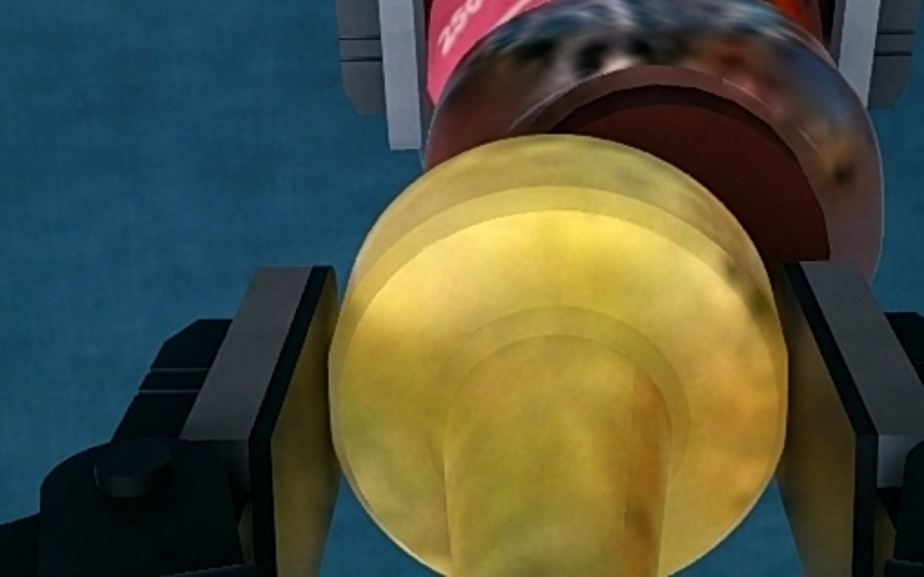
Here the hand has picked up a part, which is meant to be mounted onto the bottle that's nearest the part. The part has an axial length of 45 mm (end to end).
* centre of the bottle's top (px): [667, 262]
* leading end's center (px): [557, 333]
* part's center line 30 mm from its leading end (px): [558, 508]
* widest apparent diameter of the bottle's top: 325 px
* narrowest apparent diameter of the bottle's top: 302 px
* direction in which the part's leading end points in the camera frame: [0.02, -0.26, 0.96]
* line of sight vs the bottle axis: 21 deg
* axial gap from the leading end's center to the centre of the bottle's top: 27 mm
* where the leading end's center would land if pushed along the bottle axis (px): [551, 238]
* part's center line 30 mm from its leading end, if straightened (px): [566, 486]
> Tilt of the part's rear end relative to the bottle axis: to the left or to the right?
left
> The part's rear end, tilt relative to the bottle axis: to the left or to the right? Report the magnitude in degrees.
left, 2 deg
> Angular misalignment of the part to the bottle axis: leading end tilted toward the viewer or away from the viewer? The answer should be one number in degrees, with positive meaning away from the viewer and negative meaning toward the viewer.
-4
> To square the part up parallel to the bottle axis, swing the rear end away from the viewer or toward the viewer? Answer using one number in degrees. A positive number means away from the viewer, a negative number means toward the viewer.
-4
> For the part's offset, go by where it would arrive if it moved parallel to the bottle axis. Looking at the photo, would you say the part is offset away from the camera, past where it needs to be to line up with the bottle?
No
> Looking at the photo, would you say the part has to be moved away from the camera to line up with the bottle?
Yes
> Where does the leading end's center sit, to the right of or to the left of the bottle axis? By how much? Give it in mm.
left, 12 mm
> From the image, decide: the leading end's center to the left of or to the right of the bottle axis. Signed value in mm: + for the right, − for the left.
-12
